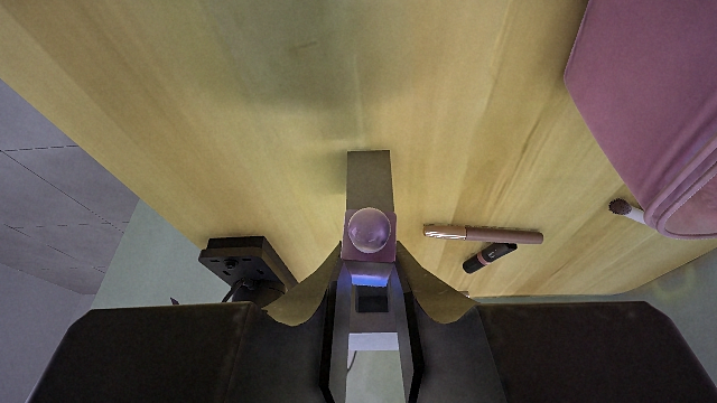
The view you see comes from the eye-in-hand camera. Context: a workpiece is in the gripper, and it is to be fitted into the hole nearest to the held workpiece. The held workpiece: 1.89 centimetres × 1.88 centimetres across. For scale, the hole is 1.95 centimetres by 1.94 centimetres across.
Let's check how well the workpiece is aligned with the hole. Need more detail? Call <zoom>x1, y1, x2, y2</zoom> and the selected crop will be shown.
<zoom>290, 140, 480, 330</zoom>
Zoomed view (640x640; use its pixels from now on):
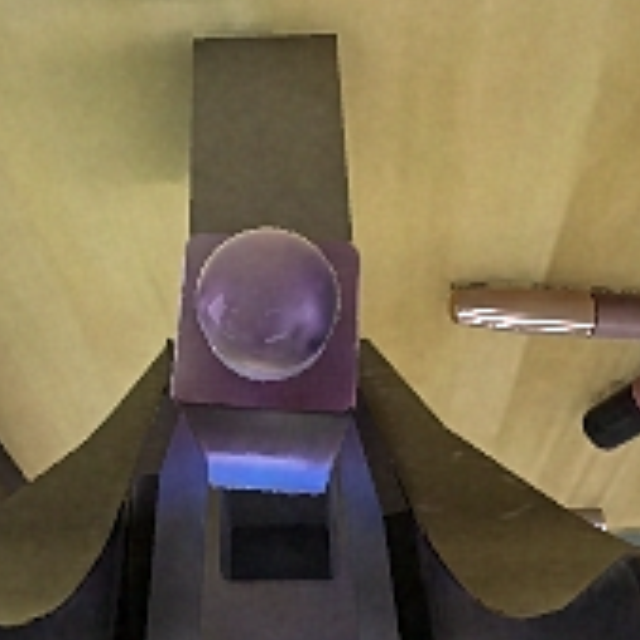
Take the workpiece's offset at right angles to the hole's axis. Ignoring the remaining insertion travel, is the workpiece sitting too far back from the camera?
Yes.
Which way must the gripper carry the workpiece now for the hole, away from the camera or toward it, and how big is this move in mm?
Toward the camera, 11 mm.
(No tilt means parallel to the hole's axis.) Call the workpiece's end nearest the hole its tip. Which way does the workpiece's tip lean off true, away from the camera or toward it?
Away
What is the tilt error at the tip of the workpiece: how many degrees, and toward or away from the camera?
12° away from the camera
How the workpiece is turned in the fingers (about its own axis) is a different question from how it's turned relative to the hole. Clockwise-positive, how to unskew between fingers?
-6°
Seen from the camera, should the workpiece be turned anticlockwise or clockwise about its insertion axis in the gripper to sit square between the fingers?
Anticlockwise
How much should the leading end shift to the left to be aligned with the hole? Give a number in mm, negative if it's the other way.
-1
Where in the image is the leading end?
[270, 432]
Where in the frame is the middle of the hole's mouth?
[278, 521]
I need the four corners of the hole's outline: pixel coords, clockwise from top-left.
[220, 466], [334, 464], [341, 580], [220, 582]
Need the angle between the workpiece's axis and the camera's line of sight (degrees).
10
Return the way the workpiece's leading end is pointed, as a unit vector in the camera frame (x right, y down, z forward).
[0.04, 0.36, 0.93]
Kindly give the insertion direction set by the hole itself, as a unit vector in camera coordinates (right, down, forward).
[0.05, 0.55, 0.83]
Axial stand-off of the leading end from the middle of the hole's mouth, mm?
12 mm
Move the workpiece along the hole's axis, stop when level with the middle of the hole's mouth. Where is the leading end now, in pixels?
[271, 459]
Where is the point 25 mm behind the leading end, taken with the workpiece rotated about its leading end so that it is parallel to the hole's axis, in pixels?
[267, 366]
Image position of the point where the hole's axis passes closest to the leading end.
[277, 497]
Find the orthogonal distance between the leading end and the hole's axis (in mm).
11
